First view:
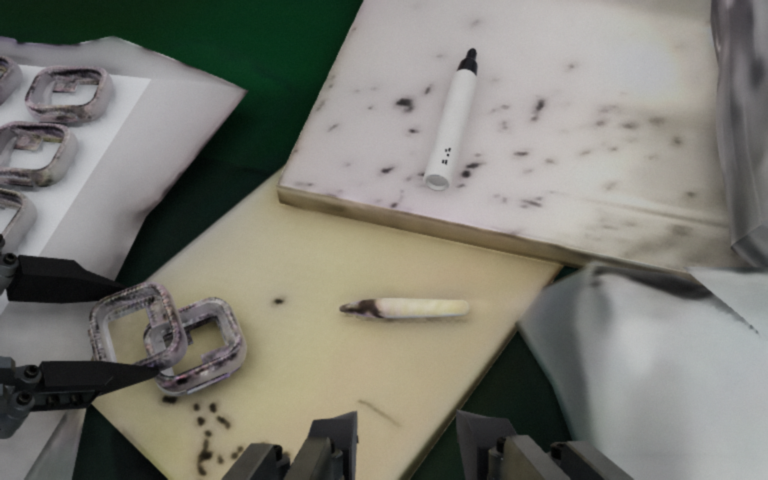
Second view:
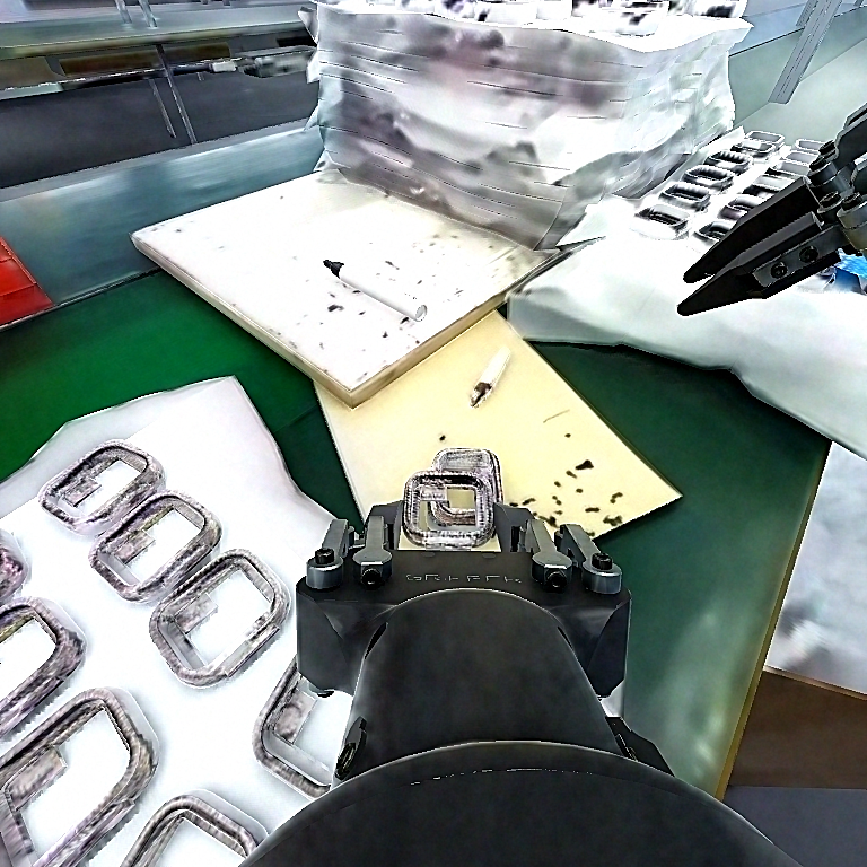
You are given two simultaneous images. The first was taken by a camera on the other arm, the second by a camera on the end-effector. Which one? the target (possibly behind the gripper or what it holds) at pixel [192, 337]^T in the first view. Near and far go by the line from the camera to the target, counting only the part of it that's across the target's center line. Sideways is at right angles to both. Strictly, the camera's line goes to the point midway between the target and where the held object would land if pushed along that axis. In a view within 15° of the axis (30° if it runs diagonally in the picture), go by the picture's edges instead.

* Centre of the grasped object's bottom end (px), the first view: (141, 335)
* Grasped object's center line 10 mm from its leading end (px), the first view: (135, 327)
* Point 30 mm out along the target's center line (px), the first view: (176, 310)
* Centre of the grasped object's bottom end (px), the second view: (447, 512)
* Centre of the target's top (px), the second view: (467, 478)
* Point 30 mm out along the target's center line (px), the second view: (471, 448)
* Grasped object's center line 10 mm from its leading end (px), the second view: (448, 503)
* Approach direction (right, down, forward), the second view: [-0.01, 0.65, 0.76]
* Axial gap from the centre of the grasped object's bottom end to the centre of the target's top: 1 mm
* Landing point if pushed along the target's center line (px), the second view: (447, 513)
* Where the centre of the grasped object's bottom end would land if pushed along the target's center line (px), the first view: (142, 336)
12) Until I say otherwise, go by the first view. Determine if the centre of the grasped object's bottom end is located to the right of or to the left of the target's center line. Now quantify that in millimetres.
21 mm left
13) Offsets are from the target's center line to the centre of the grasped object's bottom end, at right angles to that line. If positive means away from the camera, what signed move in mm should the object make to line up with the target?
-17 mm
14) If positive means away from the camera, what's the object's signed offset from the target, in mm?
+17 mm
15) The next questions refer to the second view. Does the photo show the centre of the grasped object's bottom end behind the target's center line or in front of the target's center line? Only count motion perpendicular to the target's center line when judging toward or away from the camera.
In front
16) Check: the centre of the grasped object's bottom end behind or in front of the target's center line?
In front
